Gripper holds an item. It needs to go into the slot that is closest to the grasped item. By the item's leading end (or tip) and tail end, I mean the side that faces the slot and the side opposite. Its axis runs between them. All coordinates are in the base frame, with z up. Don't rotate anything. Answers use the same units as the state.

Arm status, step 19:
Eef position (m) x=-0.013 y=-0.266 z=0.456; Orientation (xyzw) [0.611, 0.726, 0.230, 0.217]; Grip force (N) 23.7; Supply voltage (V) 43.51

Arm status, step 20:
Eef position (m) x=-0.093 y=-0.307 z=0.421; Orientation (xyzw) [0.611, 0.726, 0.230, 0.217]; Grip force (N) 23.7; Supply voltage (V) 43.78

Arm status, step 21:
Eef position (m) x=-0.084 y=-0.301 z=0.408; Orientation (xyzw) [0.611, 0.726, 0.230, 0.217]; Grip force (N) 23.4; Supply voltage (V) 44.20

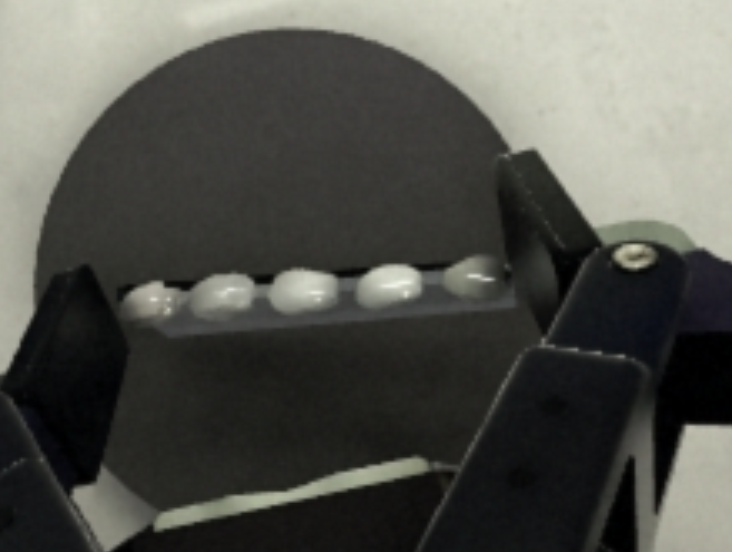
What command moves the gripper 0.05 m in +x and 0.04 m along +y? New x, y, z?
x=-0.034 y=-0.261 z=0.408

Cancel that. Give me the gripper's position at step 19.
x=-0.013 y=-0.266 z=0.456

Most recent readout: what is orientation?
[0.611, 0.726, 0.230, 0.217]
